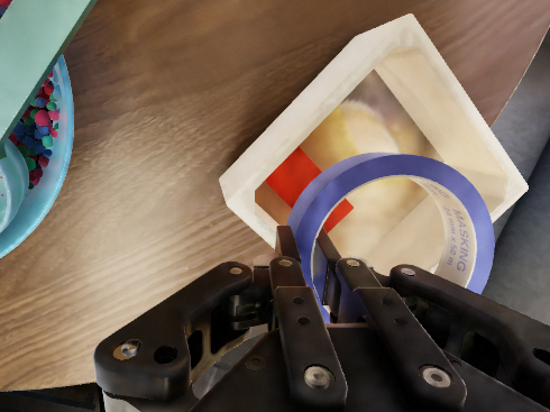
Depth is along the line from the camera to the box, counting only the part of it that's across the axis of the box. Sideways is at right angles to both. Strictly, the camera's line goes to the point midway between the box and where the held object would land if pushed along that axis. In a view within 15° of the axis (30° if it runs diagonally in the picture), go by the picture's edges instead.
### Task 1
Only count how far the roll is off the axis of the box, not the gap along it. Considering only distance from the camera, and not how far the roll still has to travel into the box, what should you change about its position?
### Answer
Move it farther from the camera
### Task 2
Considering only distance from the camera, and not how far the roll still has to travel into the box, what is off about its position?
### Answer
It is too close to the camera
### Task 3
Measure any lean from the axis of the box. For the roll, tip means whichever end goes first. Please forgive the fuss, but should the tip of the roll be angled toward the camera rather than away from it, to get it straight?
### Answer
Yes
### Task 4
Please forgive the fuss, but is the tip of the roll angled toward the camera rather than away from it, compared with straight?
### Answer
No
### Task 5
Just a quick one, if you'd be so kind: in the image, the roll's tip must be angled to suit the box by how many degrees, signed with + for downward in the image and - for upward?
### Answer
-2°
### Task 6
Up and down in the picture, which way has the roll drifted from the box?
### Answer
Down
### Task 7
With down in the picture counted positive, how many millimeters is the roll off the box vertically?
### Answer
26.7 mm
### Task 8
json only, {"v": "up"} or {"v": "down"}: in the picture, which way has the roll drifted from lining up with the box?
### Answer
{"v": "down"}
